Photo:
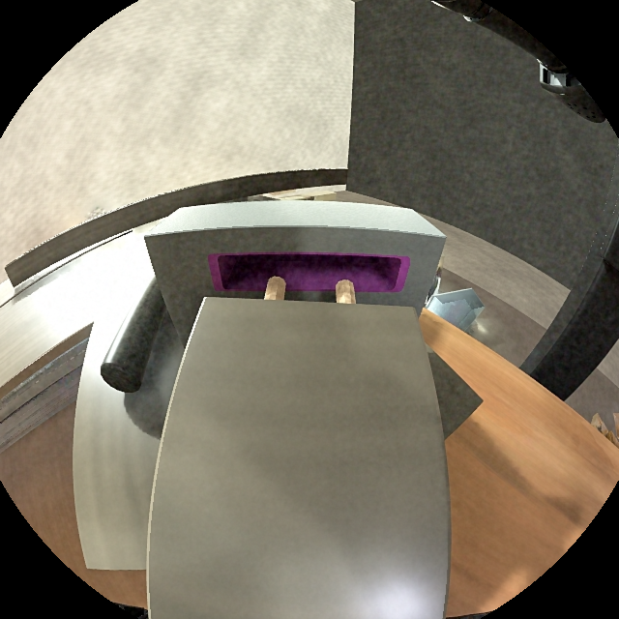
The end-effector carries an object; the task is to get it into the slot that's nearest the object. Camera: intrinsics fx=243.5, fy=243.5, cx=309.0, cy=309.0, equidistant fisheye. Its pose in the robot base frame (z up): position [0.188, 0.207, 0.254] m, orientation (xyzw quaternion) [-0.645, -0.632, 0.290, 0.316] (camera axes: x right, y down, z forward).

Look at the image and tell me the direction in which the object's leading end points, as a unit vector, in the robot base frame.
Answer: [-0.98, 0.06, 0.19]
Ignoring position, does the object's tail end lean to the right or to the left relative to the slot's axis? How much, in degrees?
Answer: Left, 4 deg
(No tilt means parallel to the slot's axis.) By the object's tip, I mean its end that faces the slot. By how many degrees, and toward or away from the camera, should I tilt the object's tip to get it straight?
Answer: 11 degrees, away from the camera.
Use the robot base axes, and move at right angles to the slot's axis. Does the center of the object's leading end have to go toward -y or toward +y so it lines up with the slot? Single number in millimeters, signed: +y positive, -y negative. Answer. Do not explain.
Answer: 0
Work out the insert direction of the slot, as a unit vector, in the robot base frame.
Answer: [-1.00, 0.00, 0.00]
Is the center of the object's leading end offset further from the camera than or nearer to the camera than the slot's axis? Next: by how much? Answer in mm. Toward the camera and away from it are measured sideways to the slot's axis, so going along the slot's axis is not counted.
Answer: 0 mm
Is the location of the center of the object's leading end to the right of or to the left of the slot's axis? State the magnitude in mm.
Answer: 0 mm
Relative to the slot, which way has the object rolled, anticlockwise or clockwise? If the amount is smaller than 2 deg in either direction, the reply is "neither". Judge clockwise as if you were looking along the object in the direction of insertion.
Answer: neither
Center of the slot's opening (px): [310, 272]
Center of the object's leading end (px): [310, 283]
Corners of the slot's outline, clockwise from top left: [216, 255], [402, 258], [393, 290], [223, 289]
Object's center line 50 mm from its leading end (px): [304, 448]
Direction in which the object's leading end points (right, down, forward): [0.03, -0.77, 0.64]
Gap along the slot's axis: 7 mm
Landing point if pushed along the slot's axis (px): [310, 272]
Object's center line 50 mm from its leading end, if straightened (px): [320, 437]
